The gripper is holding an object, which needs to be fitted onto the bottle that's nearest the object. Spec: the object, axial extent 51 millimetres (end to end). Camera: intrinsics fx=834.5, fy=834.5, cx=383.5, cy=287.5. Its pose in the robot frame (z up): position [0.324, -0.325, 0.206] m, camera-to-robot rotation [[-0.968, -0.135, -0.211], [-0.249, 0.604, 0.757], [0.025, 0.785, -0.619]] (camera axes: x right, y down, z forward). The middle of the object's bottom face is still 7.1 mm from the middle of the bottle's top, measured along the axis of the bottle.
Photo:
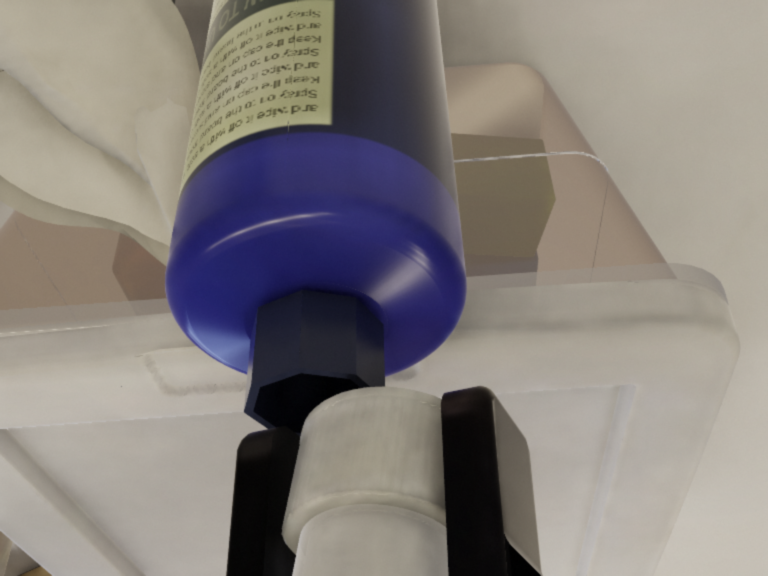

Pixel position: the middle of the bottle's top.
(314, 406)
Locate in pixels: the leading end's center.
(393, 446)
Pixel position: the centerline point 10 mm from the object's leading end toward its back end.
(386, 504)
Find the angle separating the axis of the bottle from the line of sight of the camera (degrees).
60
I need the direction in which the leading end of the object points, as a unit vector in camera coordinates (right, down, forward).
[0.10, -0.67, 0.73]
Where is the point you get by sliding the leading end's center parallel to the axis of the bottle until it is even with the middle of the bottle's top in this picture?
(391, 405)
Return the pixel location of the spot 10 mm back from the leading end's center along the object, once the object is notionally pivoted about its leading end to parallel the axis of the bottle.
(395, 510)
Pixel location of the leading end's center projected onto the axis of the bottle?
(312, 447)
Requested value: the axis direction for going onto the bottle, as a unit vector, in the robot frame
[0.00, 0.00, -1.00]
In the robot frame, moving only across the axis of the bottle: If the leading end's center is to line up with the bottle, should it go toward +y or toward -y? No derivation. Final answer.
+y
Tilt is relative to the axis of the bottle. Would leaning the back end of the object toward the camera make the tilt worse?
Yes
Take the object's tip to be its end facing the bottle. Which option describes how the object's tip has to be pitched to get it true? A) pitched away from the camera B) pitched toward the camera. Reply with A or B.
B
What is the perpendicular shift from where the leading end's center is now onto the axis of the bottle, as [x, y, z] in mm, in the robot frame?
[11.7, 2.7, 0.0]
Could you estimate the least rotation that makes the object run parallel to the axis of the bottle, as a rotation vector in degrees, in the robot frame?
[-7, -9, 0]
